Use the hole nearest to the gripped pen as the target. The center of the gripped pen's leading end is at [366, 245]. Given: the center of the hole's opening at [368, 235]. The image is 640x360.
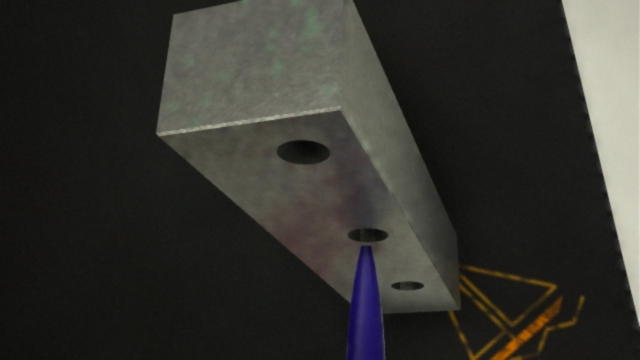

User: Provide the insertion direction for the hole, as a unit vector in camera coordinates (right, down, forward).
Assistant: [0.03, -0.91, 0.41]
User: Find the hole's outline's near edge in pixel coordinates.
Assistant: [368, 228]
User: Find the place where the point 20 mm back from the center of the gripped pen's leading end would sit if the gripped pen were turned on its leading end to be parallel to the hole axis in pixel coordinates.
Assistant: [366, 328]
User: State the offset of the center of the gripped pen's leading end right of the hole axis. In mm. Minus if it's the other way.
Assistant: 0
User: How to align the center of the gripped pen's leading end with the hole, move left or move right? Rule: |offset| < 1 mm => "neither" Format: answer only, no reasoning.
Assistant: neither
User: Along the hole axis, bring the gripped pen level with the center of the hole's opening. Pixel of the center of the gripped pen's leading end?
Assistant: [366, 240]
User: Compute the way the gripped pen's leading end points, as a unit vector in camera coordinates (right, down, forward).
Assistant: [0.02, -0.99, 0.17]
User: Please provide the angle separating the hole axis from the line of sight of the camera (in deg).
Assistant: 70.1°
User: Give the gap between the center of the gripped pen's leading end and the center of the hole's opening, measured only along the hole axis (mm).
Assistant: 1 mm
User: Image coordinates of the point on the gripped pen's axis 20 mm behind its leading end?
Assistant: [365, 330]
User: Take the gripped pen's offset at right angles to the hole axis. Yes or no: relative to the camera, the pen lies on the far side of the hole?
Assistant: Yes
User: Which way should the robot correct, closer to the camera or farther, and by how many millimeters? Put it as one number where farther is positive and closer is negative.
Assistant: -4 mm
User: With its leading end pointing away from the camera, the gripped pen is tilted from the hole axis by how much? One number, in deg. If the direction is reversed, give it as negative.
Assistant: -14.9
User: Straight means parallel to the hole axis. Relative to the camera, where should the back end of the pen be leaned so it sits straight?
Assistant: Toward the camera
